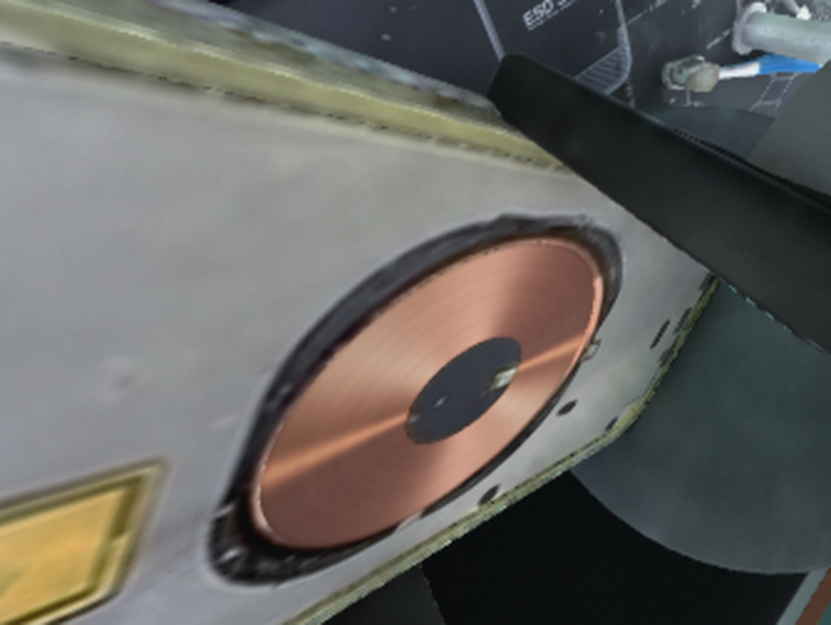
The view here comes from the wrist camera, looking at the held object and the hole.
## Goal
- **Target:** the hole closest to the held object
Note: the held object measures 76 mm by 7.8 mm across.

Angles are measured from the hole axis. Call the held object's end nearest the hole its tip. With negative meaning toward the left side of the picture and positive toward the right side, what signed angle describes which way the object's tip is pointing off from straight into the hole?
+12°

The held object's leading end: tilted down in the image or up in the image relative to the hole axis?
Down

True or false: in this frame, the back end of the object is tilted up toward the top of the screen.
True

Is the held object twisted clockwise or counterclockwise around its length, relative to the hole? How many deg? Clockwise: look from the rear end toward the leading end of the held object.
1° clockwise
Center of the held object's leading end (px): (685, 311)
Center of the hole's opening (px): (680, 311)
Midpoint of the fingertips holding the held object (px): (403, 315)
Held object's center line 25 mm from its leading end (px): (639, 324)
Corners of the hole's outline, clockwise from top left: (734, 182), (769, 200), (627, 438), (600, 412)
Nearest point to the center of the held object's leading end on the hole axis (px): (678, 313)
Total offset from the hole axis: 0.20 cm
